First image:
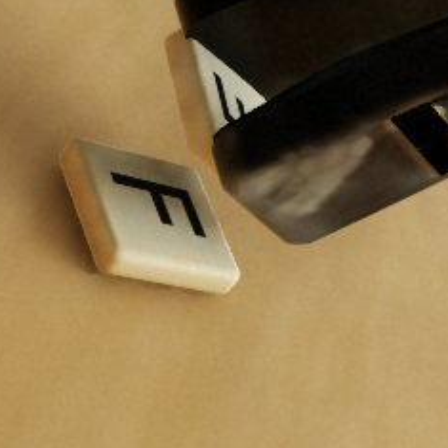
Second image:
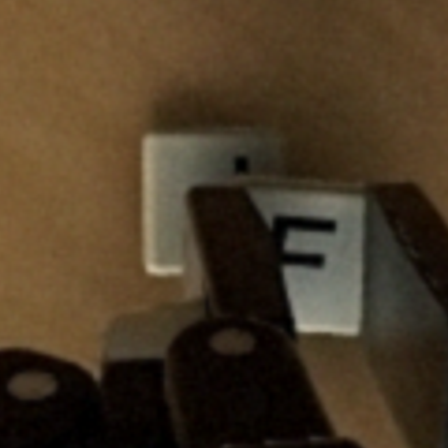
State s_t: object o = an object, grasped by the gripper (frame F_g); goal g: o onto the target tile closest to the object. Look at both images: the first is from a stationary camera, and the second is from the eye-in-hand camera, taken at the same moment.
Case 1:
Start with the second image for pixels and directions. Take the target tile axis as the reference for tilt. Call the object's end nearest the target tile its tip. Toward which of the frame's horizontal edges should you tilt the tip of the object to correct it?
Toward the bottom edge
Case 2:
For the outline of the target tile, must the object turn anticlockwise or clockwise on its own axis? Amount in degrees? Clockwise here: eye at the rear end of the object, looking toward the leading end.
4.5° anticlockwise
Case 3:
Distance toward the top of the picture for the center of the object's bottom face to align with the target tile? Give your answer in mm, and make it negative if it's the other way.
+6.9
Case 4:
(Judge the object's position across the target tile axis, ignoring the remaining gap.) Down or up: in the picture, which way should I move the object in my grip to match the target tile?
up
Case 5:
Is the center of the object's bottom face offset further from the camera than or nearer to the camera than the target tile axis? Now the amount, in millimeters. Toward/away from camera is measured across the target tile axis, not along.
7.2 mm further
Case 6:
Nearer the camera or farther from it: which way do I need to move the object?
Nearer the camera.
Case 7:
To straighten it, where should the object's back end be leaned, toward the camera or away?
It should be leaned away from the camera.
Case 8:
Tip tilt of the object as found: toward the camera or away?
As found, the tip is tilted 8.9° away from the camera.
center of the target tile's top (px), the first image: [159, 206]
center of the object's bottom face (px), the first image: [215, 132]
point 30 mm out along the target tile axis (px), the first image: [306, 27]
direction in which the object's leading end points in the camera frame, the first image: [-0.88, 0.42, 0.24]
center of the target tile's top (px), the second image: [218, 199]
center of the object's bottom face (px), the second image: [294, 248]
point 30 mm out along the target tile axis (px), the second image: [292, 188]
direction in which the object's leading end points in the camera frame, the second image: [-0.06, -0.23, 0.97]
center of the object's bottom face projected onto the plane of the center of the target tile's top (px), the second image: [276, 249]
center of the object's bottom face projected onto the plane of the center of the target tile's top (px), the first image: [184, 170]
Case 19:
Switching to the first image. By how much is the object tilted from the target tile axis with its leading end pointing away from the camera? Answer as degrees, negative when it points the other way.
-8.9
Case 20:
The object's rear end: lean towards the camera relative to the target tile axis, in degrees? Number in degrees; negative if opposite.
-8.9
